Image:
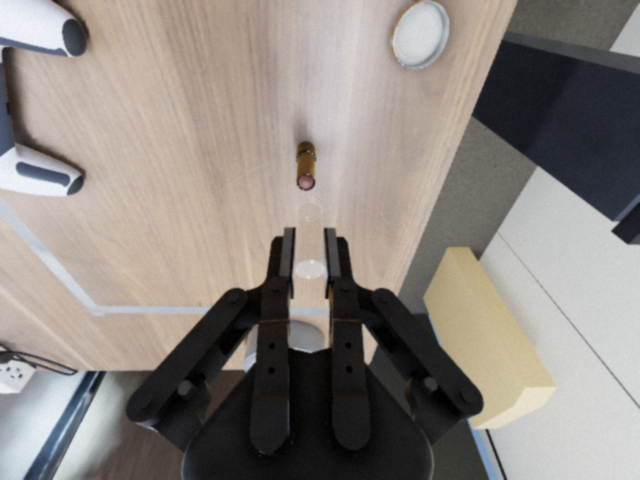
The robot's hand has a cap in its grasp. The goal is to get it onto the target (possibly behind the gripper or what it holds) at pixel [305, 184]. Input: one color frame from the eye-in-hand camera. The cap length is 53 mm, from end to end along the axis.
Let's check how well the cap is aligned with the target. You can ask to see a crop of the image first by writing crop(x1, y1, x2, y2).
crop(230, 150, 330, 250)
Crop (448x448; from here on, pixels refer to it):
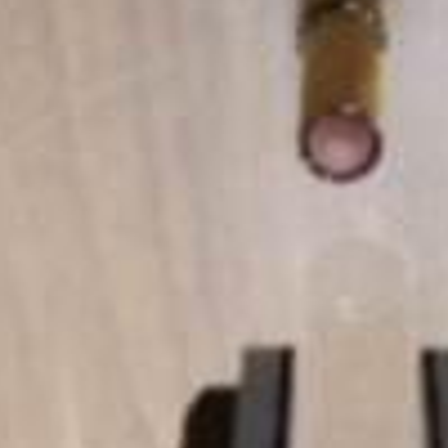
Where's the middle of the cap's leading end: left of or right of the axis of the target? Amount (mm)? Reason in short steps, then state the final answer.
Leading end at [354, 260], target at [339, 155]
Gap along the axis ≈ 31.3 mm
Pushed straight on, it lands at [353, 154]
Its miss has a component of 14.0 px right
Scale that way ≈ 5.79 px/mm
Offset = 14.0 / 5.79 = 2.4 mm
=> right, 2.4 mm
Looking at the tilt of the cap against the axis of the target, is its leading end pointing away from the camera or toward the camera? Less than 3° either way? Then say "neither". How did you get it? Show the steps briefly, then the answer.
Leading end at [354, 260]
30 mm back along its center line: [356, 405]
If it were straight, that would be at [356, 389]
The difference has a component of 16.8 px away from the camera
At about 5.43 px/mm, that's 16.8 / 5.43 = 3.1 mm
Its tail end leans asin(3.1 / 30) = 6° that way, so its leading end points toward the camera
=> toward
